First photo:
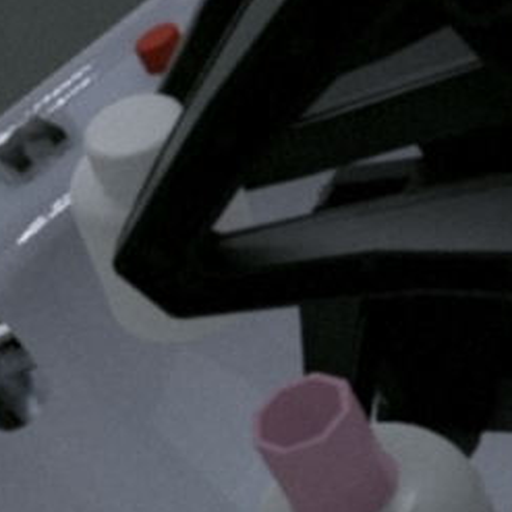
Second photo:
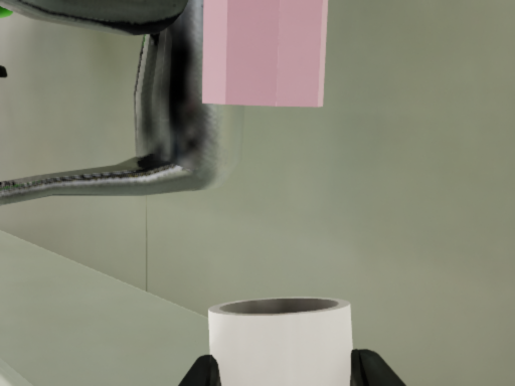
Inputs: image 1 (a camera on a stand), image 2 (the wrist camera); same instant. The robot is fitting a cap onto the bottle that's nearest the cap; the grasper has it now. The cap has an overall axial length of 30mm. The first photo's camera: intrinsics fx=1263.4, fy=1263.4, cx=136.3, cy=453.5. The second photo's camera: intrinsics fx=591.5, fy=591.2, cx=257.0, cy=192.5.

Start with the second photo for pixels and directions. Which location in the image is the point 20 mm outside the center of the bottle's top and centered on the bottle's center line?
[260, 233]

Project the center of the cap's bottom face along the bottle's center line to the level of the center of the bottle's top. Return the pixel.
[285, 105]

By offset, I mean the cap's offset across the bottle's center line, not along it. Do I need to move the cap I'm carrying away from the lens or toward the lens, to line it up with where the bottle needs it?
I need to move it toward the lens.

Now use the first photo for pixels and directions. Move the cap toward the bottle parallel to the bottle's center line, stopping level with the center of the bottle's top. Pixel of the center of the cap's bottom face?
[275, 432]

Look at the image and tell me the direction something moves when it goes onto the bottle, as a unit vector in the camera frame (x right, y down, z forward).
[0.47, 0.66, 0.59]

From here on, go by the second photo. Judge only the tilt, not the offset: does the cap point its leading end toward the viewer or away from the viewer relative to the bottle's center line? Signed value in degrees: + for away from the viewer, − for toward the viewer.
13

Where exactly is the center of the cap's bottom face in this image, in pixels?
[278, 305]

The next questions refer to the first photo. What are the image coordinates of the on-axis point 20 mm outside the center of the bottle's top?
[250, 326]

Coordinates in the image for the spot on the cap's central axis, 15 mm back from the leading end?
[160, 208]

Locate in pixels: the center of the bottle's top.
[300, 412]

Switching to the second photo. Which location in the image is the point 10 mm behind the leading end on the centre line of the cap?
[281, 366]

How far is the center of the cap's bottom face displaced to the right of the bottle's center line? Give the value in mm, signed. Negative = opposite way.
3.4

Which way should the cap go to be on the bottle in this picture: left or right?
left

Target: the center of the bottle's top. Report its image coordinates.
[264, 105]

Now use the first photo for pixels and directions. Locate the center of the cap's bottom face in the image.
[187, 284]

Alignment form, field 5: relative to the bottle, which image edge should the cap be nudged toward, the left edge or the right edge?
Right edge

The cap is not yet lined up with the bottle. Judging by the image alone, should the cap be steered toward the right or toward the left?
Toward the right
